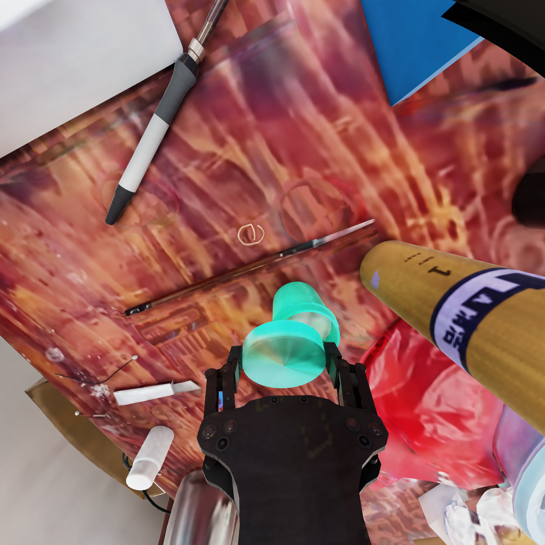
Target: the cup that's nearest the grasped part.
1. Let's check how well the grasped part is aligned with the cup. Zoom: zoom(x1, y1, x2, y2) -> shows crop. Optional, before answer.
zoom(190, 240, 380, 430)
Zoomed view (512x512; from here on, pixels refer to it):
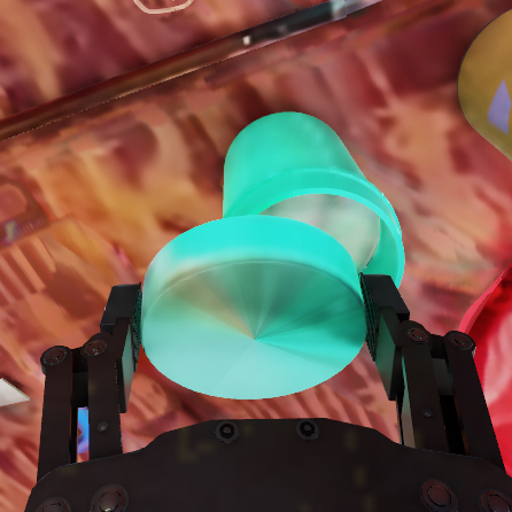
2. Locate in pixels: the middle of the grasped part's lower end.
x=250, y=292
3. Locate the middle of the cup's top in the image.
x=313, y=268
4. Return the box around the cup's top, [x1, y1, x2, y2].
[223, 187, 405, 341]
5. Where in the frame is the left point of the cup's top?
x=223, y=284
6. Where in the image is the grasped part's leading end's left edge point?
x=146, y=307
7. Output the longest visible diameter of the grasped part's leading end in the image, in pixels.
215
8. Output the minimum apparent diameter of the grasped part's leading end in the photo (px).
139
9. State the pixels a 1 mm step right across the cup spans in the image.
3.1
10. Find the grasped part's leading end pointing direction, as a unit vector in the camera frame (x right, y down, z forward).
[-0.02, -0.52, 0.85]
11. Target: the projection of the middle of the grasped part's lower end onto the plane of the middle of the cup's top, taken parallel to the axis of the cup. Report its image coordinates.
x=248, y=272
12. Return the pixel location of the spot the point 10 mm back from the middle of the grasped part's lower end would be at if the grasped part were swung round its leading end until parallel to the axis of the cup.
x=252, y=316
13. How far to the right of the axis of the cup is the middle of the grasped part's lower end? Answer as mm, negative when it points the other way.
-21.0
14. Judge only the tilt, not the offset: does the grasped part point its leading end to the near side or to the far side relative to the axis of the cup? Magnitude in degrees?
13° to the near side
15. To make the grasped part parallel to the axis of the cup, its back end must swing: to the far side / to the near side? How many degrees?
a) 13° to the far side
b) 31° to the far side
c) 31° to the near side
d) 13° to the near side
d
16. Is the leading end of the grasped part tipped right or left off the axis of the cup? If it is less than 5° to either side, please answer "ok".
ok
